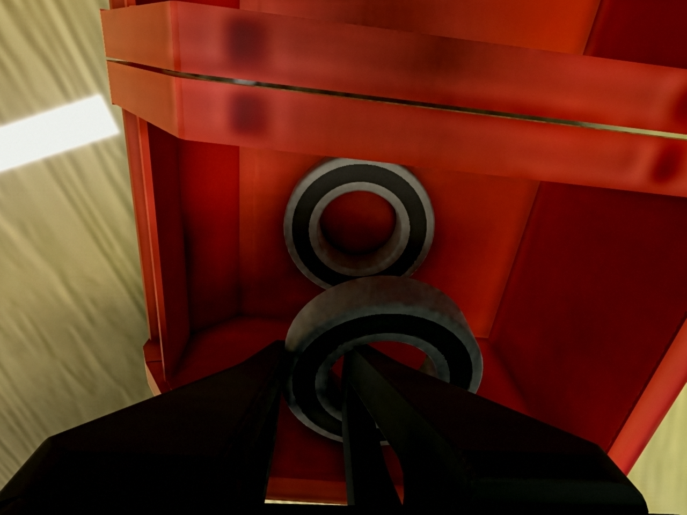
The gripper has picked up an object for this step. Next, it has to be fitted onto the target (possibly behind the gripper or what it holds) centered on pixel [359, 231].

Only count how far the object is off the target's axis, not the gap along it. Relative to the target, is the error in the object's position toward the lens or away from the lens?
Away from the lens
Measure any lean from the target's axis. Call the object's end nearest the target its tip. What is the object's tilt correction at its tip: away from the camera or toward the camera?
The tip needs 5° away from the camera.
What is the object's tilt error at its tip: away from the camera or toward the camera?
The tip is off by 5° toward the camera.
